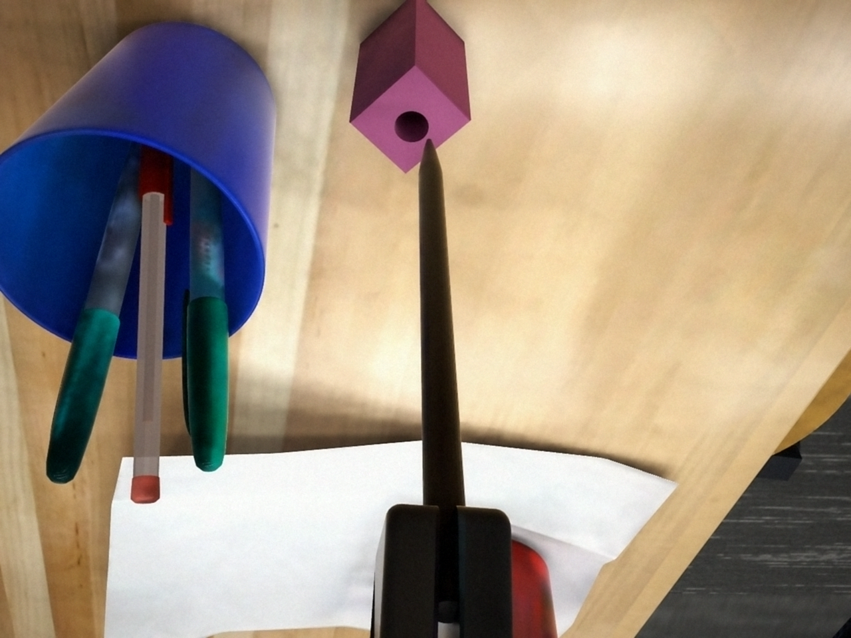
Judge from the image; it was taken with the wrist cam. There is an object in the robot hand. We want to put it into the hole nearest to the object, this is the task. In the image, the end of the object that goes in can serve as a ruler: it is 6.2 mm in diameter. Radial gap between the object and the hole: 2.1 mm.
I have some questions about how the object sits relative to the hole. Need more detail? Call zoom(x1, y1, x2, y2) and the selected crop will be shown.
zoom(340, 10, 570, 240)
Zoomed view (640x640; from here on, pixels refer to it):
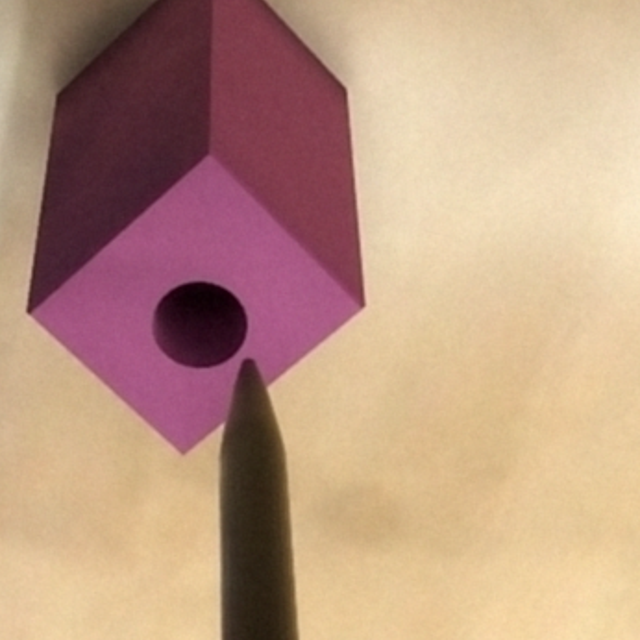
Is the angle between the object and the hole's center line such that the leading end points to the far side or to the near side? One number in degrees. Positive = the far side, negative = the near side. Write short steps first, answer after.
If it were straight, the object would be seen about 29° from end-on
It's seen about 23° from end-on
Its tail end leans 29 - 23 = 6° to the near side, so its leading end points to the far side
Answer: 6
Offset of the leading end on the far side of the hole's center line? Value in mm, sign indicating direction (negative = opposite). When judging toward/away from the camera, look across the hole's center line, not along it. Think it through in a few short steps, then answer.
Leading end at x=248, y=365, hole at x=199, y=325
Gap along the axis ≈ 25.5 mm
Pushed straight in, it lands at x=247, y=245
Its miss has a component of 80.8 px to the near side
Scale that way ≈ 8.51 px/mm
Offset = 80.8 / 8.51 = 9.5 mm
Answer: -9.5
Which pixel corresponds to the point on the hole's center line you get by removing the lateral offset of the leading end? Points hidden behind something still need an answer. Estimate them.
x=196, y=449
